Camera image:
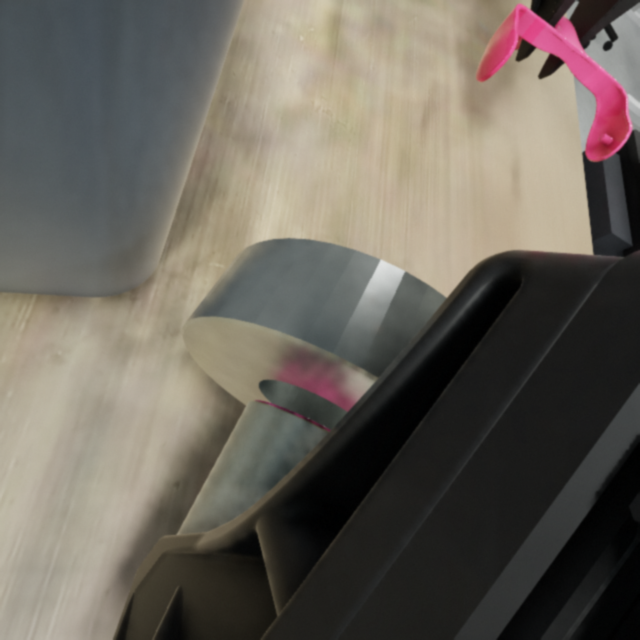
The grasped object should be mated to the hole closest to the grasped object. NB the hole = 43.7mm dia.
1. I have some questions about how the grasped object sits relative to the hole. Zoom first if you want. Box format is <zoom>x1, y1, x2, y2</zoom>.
<zoom>220, 300, 440, 520</zoom>
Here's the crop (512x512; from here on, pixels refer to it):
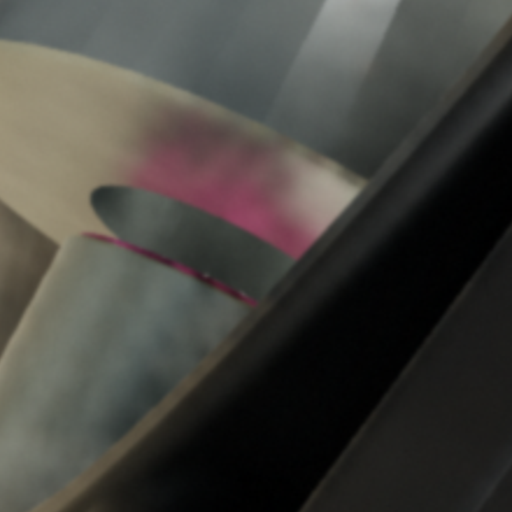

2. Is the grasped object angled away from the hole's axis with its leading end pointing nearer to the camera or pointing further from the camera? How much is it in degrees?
nearer, 5 degrees

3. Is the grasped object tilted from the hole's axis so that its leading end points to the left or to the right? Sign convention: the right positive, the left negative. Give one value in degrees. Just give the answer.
-2

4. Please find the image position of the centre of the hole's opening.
(222, 268)

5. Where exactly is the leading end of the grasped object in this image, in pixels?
(205, 299)

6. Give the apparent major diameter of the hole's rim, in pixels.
308 px

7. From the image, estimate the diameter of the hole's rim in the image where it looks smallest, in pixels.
77 px

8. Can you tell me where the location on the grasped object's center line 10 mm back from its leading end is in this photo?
(174, 367)

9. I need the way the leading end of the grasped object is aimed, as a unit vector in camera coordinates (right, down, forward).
[0.42, -0.82, 0.38]

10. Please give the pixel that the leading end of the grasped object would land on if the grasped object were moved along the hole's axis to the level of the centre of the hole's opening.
(221, 267)
